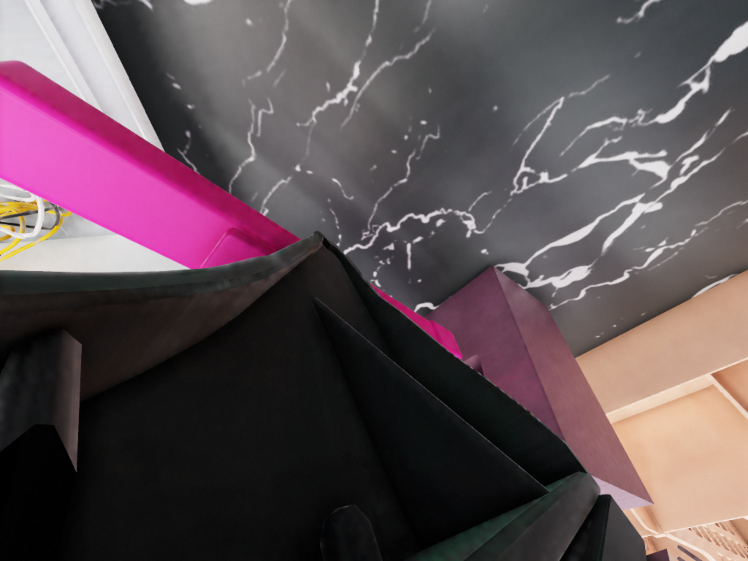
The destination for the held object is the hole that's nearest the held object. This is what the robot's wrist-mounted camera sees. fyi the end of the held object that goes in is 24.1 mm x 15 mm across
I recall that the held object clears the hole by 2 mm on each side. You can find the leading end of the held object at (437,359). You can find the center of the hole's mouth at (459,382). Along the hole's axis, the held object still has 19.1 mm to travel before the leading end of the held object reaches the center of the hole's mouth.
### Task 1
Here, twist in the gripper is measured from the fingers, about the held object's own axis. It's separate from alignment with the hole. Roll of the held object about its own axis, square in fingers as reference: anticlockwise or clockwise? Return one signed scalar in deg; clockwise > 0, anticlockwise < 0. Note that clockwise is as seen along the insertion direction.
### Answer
1
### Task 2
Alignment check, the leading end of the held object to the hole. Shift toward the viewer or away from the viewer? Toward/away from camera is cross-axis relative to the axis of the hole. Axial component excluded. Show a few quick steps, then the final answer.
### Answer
Leading end at (437,359), hole at (459,382)
Gap along the axis ≈ 19.1 mm
Pushed straight in, it lands at (466,374)
Its miss has a component of 3.2 px toward the viewer
Scale that way ≈ 1.55 px/mm
Offset = 3.2 / 1.55 = 2.1 mm
Answer: away
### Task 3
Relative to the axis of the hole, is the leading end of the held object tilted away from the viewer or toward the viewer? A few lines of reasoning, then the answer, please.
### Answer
If it were straight, the held object would be seen about 51° from end-on
It's seen about 42° from end-on
Its back end leans 51 - 42 = 9° toward the viewer, so its leading end points away from the viewer
Answer: away
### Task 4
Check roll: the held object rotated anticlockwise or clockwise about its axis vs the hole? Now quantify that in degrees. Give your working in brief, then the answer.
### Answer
Across its leading end, its midline runs from (418,373) to (458,344)
Matched to the hole, that would run from (417,369) to (459,348)
So it's rolled about 9° anticlockwise
Answer: 9° anticlockwise
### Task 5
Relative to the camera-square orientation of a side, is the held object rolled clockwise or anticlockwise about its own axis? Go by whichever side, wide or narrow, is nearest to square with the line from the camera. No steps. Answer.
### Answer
clockwise
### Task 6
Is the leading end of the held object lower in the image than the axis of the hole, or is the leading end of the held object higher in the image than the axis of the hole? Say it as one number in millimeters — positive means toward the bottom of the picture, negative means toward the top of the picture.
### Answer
-4.9
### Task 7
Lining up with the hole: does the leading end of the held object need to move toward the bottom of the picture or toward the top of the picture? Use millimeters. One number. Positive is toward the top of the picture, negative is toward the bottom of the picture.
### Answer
-4.9
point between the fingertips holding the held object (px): (263,264)
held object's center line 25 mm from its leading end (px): (401,338)
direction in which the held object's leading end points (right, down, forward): [0.72, 0.47, 0.51]
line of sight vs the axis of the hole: 47°
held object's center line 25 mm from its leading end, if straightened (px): (395,336)
